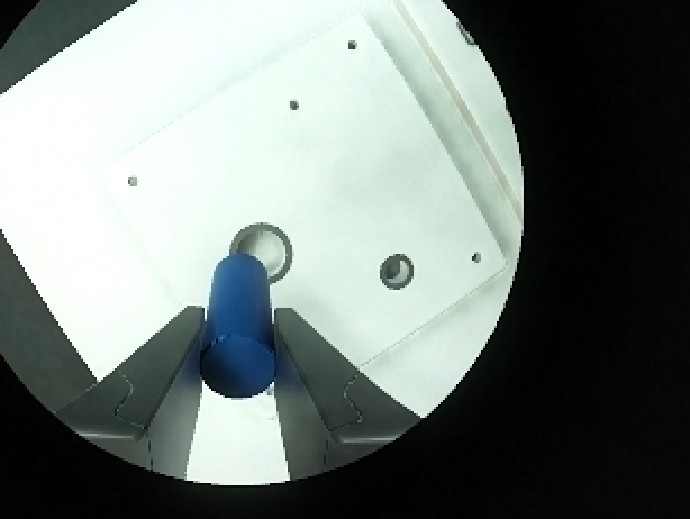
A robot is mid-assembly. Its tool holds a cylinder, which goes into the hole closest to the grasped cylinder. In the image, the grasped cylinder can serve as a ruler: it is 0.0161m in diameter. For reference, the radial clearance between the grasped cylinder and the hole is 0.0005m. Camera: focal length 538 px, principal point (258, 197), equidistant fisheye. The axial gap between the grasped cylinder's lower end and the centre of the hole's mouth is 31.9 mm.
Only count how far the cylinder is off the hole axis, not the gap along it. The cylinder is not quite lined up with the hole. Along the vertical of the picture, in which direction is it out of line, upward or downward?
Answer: Downward
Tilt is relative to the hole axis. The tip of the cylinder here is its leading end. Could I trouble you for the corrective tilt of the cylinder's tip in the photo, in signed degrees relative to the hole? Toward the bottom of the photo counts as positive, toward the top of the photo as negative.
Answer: +11°
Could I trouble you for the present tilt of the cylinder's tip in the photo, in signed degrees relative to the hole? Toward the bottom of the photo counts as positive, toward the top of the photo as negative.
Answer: -11°
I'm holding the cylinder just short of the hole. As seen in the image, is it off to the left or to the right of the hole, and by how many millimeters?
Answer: To the left, 6.9 mm
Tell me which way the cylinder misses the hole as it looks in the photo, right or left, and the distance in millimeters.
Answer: Left, 6.9 millimeters
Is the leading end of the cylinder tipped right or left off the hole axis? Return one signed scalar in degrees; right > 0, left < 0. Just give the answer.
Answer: 0
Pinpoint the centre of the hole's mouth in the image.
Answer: (261, 254)
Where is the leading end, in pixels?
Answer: (240, 279)
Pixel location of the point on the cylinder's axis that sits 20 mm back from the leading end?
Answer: (239, 308)
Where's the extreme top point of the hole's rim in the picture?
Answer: (261, 230)
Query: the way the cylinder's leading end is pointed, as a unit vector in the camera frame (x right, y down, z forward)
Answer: [-0.02, -0.23, 0.97]
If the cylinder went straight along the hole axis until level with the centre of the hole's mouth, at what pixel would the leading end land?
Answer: (241, 261)
